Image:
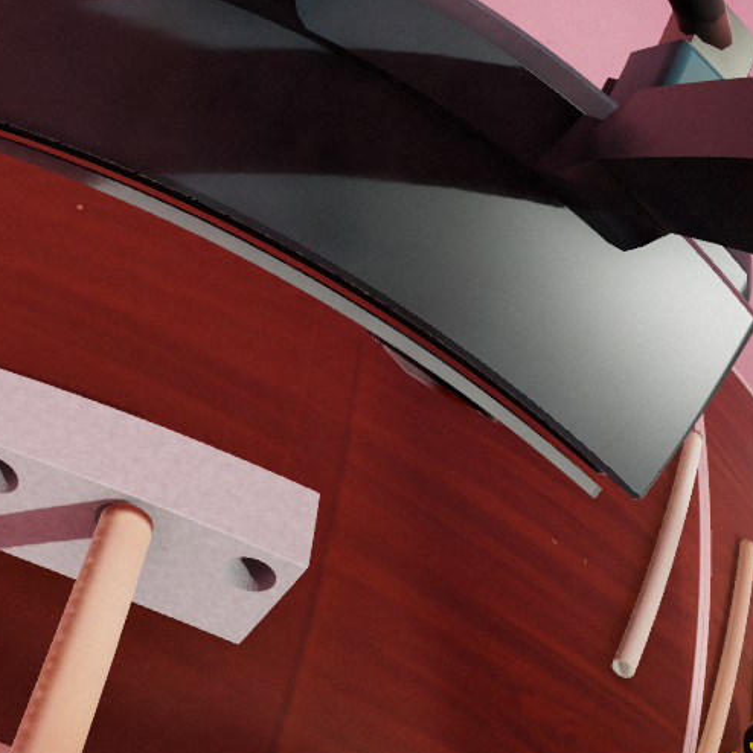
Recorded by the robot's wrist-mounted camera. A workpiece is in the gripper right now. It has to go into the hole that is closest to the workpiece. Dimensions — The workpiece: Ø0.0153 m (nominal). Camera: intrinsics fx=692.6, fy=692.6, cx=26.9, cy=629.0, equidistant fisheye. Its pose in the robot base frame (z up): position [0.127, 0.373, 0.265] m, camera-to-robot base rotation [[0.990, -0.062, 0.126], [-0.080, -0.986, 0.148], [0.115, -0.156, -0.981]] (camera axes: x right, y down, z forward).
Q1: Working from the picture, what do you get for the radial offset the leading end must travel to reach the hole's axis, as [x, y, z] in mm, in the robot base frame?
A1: [-1.4, -0.8, -5.2]
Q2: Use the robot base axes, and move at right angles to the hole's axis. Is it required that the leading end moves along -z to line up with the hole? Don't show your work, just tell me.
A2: yes
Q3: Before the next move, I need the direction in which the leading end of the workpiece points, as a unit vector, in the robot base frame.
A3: [0.44, 0.83, -0.34]
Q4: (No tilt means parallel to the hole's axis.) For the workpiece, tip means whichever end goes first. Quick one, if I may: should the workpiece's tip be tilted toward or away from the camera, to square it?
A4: Toward
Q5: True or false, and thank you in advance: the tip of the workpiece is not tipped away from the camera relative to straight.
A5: False
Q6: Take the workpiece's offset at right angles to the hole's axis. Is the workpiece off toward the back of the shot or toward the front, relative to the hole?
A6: Toward the front
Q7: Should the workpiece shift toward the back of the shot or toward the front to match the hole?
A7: Toward the back
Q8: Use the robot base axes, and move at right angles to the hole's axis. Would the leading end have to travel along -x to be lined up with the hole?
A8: yes
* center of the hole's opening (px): (121, 522)
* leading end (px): (127, 522)
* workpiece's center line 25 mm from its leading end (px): (103, 589)
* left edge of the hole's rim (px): (94, 512)
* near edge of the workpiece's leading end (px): (133, 505)
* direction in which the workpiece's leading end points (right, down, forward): [0.33, -0.79, 0.52]
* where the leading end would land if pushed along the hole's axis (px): (130, 514)
